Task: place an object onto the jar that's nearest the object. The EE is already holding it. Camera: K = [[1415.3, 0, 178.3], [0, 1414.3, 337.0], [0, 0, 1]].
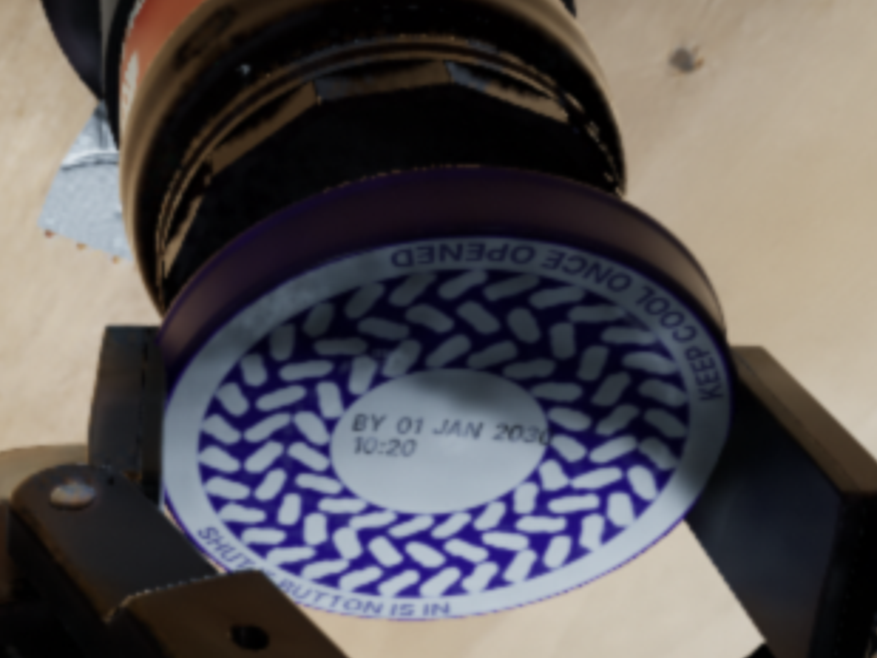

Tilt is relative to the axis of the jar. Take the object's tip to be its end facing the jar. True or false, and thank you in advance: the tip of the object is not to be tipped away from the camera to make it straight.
False
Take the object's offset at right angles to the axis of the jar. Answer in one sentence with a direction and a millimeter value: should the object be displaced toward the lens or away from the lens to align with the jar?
It should be displaced 1.0 mm toward the lens.
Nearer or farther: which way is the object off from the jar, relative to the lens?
Farther
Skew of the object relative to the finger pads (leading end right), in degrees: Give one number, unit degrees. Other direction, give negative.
0
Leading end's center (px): [429, 391]
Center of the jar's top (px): [400, 299]
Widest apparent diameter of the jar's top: 473 px
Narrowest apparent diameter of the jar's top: 383 px
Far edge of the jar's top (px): [449, 469]
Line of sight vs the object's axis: 47 degrees
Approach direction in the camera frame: [-0.03, -0.57, 0.82]
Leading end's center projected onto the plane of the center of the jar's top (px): [404, 304]
